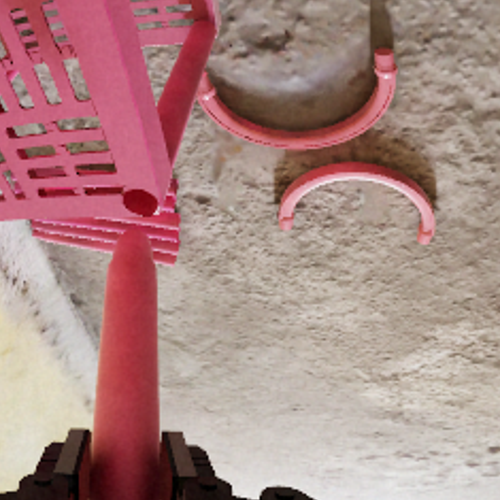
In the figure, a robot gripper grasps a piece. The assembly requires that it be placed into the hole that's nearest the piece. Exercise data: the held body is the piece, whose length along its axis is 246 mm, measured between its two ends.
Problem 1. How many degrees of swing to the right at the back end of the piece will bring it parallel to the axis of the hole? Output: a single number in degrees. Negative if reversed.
-8

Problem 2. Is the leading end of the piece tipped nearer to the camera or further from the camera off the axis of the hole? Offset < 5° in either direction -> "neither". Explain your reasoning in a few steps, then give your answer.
If it were straight, the piece would be seen about 52° from end-on
It's seen about 35° from end-on
Its back end leans 52 - 35 = 17° nearer to the camera, so its leading end points further from the camera
=> Further
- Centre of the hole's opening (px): (140, 202)
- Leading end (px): (133, 243)
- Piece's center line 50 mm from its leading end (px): (130, 306)
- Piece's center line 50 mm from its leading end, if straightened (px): (108, 321)
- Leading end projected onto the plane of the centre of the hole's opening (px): (146, 204)
